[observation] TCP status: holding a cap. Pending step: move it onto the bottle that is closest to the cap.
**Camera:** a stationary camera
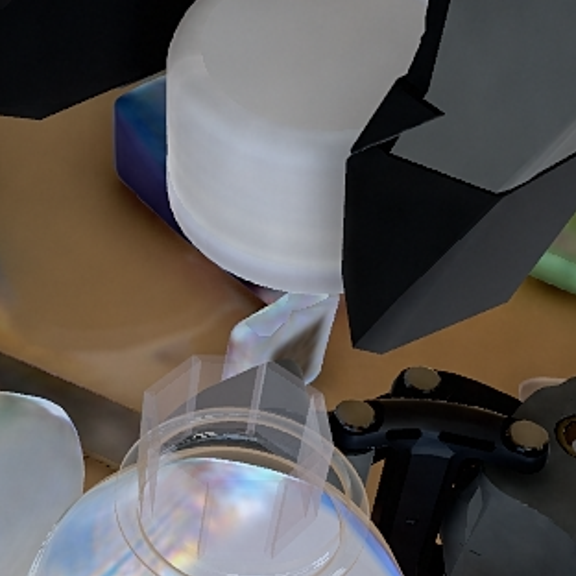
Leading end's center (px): (314, 187)
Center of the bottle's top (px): (238, 419)
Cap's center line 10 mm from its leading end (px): (320, 110)
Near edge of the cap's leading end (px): (297, 295)
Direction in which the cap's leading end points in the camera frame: [-0.04, 0.56, 0.83]
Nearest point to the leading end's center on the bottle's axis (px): (282, 163)
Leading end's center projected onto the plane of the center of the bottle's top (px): (264, 441)
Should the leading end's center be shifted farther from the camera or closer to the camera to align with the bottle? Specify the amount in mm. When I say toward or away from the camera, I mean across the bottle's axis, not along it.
3.0 mm farther
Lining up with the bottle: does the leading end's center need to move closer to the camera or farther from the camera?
Farther
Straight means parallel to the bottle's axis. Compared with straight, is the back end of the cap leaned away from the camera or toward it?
Toward the camera
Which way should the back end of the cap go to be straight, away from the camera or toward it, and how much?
Away from the camera, 8 degrees.
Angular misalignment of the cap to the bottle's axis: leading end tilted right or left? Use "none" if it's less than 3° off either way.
Right
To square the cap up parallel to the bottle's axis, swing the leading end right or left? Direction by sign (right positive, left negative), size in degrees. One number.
-5
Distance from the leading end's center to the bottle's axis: 4.7 mm
